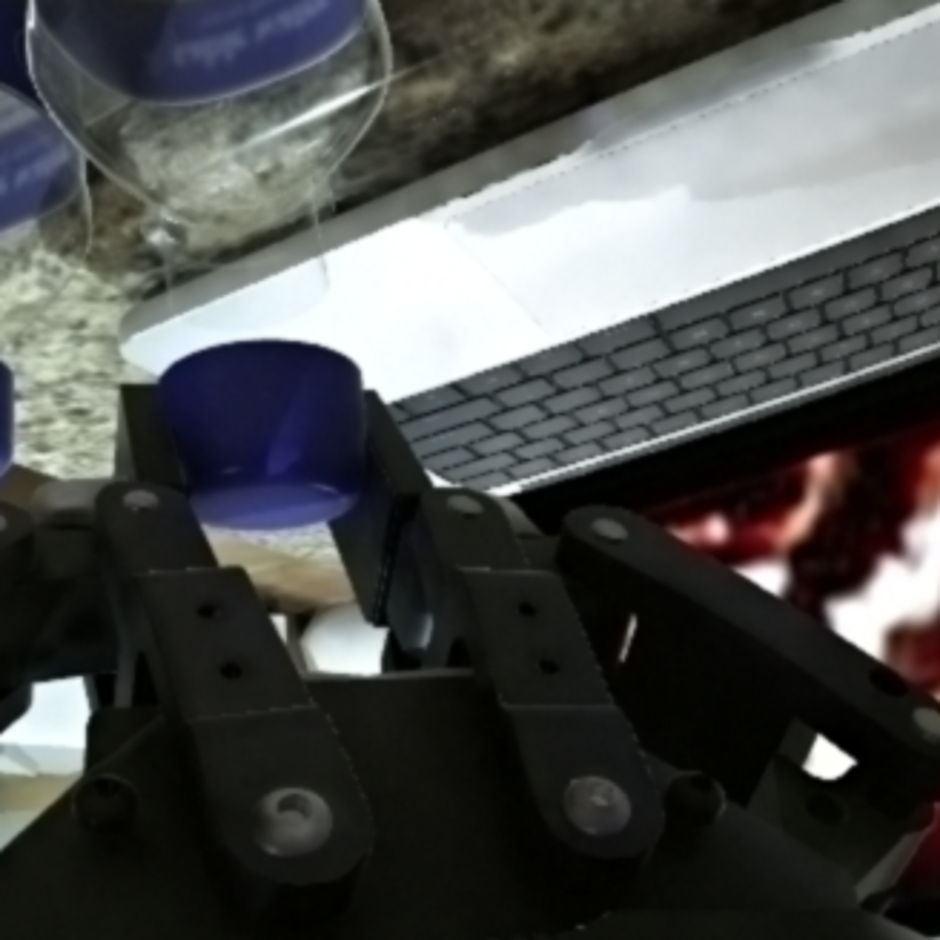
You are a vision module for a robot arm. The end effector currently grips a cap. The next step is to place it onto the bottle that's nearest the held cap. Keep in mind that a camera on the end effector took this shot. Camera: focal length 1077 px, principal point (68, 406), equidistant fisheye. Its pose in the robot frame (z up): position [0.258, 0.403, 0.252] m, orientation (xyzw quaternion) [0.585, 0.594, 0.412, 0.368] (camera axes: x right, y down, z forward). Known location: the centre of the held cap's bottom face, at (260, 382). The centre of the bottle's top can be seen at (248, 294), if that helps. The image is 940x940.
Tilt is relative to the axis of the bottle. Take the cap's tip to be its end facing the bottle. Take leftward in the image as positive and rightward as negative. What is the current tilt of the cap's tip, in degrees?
-4°
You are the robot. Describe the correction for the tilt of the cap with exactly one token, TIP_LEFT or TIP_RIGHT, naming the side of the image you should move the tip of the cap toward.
TIP_LEFT
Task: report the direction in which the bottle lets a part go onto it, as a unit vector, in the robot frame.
[0.00, 0.00, -1.00]
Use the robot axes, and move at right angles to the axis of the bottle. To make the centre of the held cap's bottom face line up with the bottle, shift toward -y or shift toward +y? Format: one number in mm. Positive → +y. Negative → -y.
-1
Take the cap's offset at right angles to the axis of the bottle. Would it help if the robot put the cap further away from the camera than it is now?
No
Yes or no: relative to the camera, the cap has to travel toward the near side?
Yes
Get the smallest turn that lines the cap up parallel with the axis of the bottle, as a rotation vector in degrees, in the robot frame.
[-4, 0, 0]
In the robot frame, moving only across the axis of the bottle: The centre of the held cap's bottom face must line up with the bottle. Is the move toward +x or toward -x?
-x
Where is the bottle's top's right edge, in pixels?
(329, 284)
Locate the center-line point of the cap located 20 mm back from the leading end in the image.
(265, 508)
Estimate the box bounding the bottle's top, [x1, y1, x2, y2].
[168, 253, 328, 330]
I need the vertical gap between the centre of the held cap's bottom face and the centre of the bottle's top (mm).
14 mm
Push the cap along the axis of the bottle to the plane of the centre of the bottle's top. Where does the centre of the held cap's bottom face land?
(249, 300)
